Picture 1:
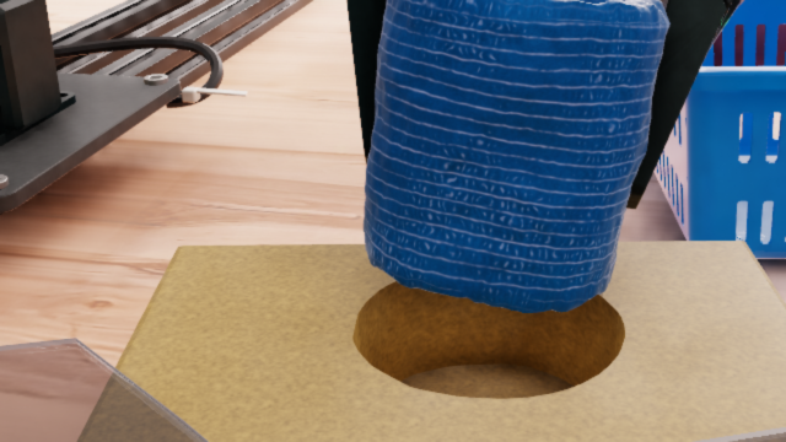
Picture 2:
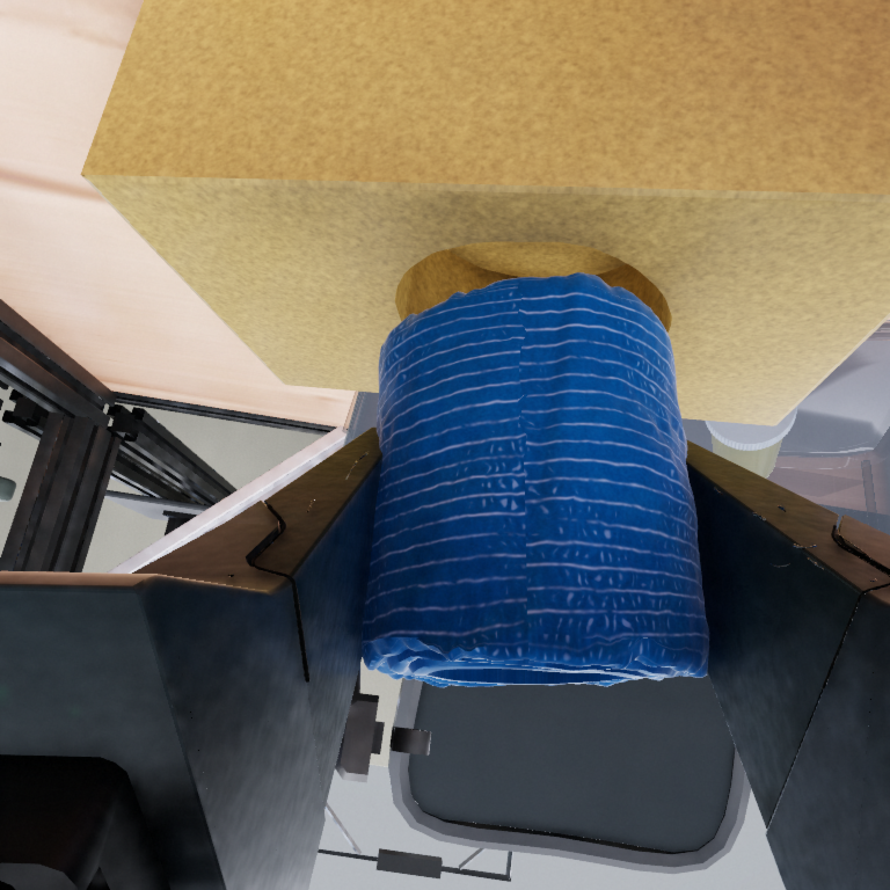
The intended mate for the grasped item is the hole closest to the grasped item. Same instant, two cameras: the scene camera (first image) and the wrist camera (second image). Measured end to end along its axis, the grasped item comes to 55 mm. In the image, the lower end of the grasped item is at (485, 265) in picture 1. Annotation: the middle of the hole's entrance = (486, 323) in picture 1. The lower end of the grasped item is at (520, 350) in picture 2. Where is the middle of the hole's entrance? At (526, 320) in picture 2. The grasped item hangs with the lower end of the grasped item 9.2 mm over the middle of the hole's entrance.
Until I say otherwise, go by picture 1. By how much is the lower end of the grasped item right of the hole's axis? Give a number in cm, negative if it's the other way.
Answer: -0.03
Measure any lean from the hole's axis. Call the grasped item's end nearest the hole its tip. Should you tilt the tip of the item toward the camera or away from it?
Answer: away
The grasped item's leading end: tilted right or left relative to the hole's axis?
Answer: Left
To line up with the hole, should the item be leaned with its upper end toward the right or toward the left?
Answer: Its upper end should be leaned toward the left.
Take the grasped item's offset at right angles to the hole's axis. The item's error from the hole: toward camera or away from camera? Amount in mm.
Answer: Away from camera, 6.1 mm.
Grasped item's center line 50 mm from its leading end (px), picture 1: (524, 4)
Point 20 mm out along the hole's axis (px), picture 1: (487, 228)
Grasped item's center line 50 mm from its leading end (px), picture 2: (527, 645)
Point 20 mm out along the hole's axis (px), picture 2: (515, 419)
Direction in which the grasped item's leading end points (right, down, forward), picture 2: [0.03, -0.92, 0.39]
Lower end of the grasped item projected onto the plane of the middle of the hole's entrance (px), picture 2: (526, 303)
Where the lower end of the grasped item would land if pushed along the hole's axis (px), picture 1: (485, 307)
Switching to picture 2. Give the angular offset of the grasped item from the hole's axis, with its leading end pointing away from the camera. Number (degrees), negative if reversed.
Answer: +6
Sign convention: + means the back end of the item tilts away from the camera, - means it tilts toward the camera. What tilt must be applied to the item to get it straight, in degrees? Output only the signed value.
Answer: +6
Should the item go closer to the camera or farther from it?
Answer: Farther
